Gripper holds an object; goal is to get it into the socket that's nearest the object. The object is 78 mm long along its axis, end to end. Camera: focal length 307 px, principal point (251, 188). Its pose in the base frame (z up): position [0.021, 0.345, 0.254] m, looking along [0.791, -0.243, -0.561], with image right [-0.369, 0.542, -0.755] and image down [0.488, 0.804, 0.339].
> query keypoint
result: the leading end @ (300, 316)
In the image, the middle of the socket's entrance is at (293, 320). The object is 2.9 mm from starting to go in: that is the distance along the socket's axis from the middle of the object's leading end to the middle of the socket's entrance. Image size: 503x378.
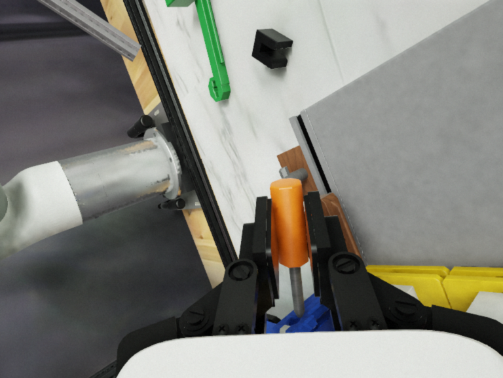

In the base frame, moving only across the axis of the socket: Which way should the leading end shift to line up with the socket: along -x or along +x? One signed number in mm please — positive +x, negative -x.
6

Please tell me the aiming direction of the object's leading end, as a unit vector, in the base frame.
[0.65, 0.76, 0.05]

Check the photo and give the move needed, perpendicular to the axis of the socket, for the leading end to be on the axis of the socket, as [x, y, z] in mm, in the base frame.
[5.6, -2.1, 1.1]

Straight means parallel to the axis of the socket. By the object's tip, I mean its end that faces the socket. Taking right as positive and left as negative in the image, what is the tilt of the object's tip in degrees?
-13°

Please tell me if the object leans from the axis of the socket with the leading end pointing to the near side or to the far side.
far side

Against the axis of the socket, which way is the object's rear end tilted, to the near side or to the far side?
near side

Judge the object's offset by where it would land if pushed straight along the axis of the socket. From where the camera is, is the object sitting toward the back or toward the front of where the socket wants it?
front

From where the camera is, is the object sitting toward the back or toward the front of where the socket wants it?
front

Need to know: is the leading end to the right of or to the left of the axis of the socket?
right

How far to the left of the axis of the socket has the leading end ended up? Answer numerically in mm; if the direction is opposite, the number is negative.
-4

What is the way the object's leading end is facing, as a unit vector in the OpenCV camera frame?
[0.14, 0.94, 0.30]

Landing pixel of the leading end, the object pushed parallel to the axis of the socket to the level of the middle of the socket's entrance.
(301, 321)

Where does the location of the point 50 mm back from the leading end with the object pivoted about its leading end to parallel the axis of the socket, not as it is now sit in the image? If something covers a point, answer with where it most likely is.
(266, 233)

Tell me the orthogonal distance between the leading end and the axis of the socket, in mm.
6 mm
